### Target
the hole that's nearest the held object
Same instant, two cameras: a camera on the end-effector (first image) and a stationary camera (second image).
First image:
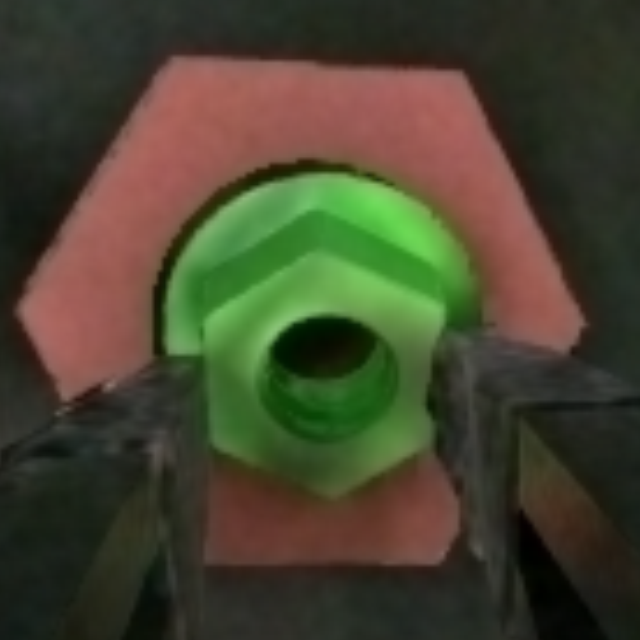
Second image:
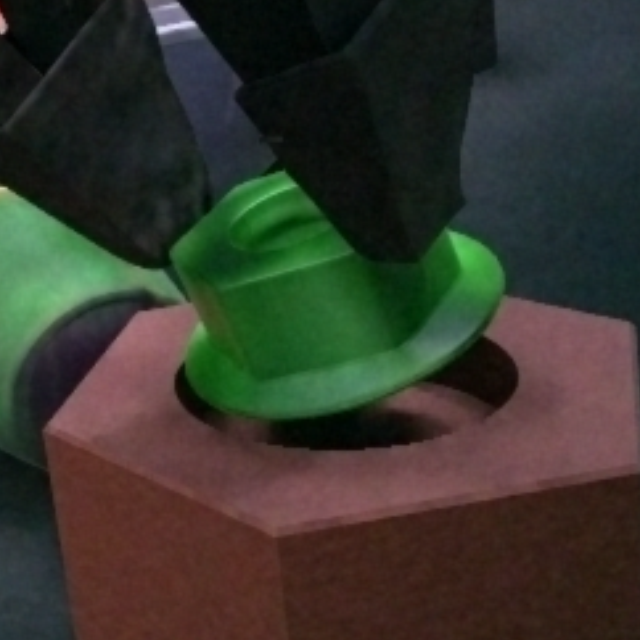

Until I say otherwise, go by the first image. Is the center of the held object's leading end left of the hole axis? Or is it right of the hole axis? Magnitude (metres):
0.000 m
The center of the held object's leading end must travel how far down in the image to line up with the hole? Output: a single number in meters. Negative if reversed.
0.000
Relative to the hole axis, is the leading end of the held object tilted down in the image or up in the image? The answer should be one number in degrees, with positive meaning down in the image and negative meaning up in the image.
-16.1
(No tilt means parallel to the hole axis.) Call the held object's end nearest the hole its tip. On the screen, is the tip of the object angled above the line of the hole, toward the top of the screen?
Yes
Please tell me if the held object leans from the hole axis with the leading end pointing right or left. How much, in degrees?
Right, 7.0°
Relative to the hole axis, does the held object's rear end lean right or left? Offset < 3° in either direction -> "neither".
Left
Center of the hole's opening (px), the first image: [309, 319]
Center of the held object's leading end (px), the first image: [322, 324]
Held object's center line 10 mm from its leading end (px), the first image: [325, 364]
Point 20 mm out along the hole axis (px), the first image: [340, 344]
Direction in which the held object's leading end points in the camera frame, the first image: [-0.04, -0.33, 0.94]
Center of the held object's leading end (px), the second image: [338, 321]
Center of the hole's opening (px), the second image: [338, 372]
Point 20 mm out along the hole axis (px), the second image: [319, 191]
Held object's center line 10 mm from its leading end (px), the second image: [302, 241]
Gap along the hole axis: 0.006 m
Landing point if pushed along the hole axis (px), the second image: [343, 373]
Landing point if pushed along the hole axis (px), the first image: [314, 318]
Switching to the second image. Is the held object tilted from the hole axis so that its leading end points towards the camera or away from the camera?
Away
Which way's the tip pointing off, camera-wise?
Away from the camera.
